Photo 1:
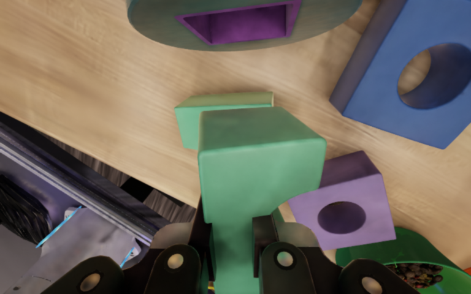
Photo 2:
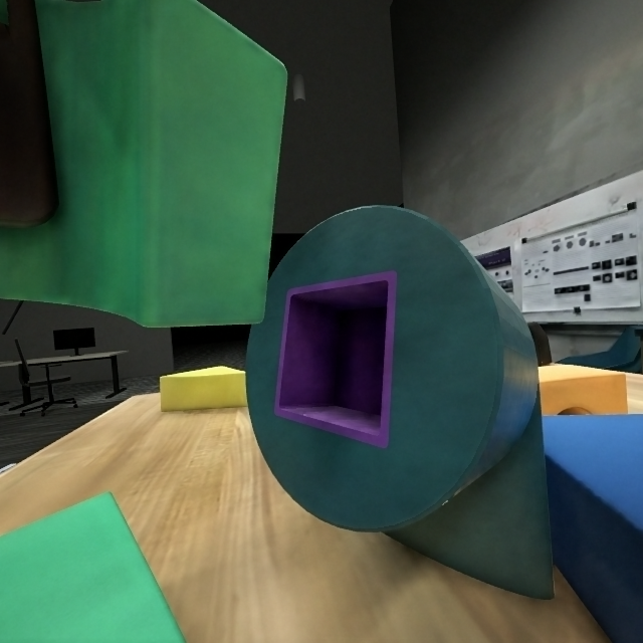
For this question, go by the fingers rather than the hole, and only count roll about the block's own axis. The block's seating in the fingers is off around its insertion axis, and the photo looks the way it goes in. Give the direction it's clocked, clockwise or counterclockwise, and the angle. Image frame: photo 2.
clockwise, 8.7°

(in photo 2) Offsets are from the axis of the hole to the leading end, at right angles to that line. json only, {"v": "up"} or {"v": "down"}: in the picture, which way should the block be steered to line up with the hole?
{"v": "down"}

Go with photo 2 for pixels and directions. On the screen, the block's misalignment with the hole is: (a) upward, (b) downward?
(a) upward

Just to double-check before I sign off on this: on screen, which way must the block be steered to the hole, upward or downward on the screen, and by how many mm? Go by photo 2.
Downward, 26 mm

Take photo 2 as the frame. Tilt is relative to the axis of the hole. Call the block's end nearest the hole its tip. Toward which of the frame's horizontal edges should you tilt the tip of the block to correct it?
Toward the bottom edge

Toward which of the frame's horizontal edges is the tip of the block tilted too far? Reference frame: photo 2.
Toward the top edge

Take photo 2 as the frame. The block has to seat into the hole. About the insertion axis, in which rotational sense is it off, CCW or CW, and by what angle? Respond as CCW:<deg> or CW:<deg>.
CW:16.6
